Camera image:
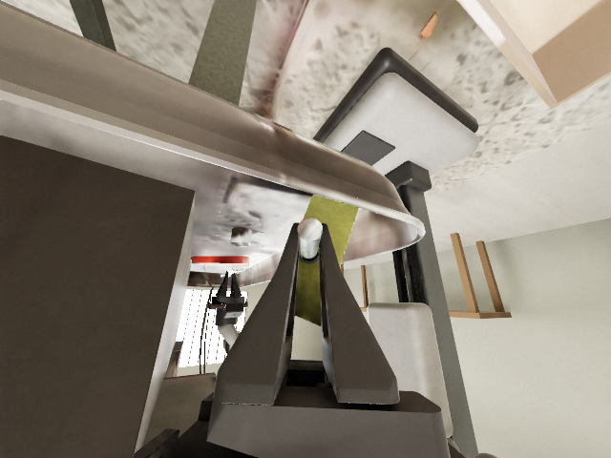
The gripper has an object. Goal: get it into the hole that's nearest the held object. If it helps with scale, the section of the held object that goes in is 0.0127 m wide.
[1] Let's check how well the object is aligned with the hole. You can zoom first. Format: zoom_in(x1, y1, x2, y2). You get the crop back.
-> zoom_in(260, 210, 360, 310)
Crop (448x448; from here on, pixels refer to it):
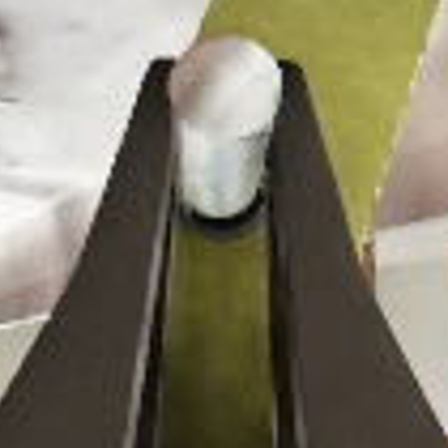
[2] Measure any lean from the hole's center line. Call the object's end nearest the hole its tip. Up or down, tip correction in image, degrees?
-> Up 2°
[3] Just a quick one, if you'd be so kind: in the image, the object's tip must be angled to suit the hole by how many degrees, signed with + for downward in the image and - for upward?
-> -2°
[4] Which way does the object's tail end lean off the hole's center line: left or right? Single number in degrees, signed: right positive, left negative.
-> 5
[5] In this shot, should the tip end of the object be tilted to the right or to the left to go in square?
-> It should be tilted to the right.
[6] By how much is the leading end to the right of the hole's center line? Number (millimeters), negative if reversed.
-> -0.2
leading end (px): [219, 182]
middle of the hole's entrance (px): [222, 187]
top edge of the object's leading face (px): [219, 147]
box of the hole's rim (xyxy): [178, 145, 265, 230]
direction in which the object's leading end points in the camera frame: [0.00, 0.39, 0.92]
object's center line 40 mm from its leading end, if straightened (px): [197, 100]
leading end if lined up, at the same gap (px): [220, 182]
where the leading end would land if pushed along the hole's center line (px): [220, 187]
